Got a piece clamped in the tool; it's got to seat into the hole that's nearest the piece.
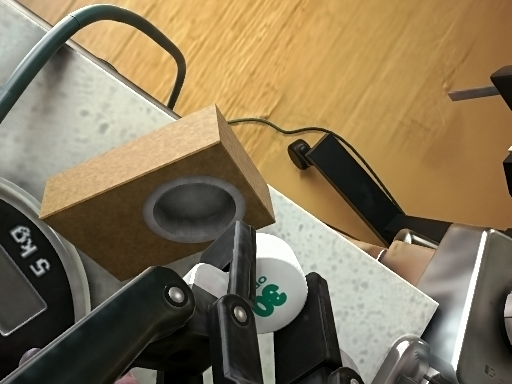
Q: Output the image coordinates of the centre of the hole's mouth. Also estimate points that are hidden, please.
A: (195, 211)
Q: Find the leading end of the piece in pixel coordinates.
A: (255, 272)
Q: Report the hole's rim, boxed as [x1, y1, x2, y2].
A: [153, 182, 236, 237]
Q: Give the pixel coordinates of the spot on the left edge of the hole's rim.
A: (153, 216)
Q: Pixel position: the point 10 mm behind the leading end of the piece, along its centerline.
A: (260, 287)
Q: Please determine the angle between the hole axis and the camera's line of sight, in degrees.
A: 49
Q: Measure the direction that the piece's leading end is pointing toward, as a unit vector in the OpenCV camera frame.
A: [-0.17, -0.36, 0.92]
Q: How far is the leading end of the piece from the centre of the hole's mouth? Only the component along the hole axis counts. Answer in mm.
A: 32.9 mm
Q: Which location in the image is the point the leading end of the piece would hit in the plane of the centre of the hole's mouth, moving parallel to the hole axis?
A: (243, 202)
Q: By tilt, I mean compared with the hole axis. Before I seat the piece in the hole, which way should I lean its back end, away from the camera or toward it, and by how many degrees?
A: Away from the camera, by 25 degrees.
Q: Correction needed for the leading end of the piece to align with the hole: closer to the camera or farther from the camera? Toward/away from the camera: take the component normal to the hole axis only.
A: farther
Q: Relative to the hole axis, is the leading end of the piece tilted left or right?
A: left
